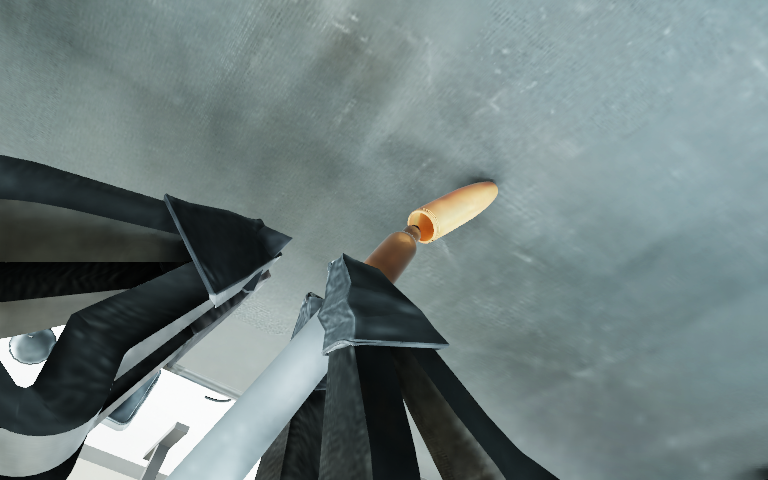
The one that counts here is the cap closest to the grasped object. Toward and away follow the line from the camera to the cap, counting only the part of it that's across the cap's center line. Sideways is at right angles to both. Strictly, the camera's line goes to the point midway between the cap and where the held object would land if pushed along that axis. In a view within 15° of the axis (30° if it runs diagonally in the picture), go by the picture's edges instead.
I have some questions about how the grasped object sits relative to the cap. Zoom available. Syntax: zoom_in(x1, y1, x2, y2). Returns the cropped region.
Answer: zoom_in(350, 170, 470, 290)
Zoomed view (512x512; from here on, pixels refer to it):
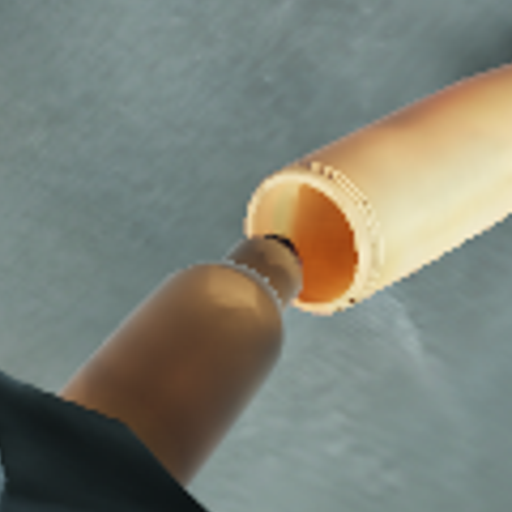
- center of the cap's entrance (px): (304, 243)
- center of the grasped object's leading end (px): (287, 244)
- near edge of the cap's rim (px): (348, 219)
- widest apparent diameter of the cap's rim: 131 px
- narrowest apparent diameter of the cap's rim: 97 px
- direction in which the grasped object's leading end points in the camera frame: [0.43, -0.47, 0.77]
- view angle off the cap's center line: 42°
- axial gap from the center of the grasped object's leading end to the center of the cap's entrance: 7.9 mm
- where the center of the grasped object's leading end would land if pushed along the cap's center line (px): (344, 214)

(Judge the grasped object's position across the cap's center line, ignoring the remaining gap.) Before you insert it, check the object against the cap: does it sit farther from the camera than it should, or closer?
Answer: Closer

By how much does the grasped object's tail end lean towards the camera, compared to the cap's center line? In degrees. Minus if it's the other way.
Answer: +8
